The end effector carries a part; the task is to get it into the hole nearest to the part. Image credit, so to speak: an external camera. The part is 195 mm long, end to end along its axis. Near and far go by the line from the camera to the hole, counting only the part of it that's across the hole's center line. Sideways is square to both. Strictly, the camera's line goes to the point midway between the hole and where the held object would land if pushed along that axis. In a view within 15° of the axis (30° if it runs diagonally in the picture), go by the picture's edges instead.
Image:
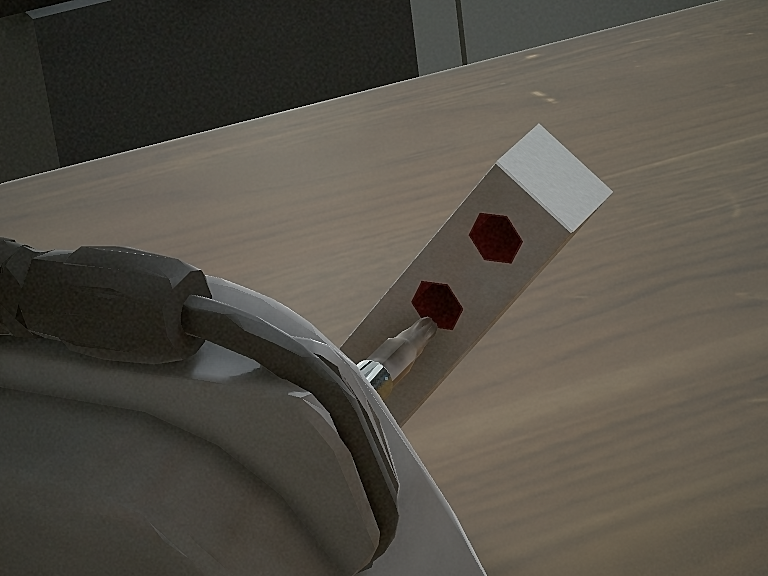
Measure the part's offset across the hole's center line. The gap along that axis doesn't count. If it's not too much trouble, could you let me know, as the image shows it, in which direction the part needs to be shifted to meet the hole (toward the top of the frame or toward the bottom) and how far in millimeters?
Toward the top of the frame, 2 mm

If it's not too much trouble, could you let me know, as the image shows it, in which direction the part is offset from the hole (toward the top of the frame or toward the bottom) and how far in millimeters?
Toward the bottom of the frame, 2 mm
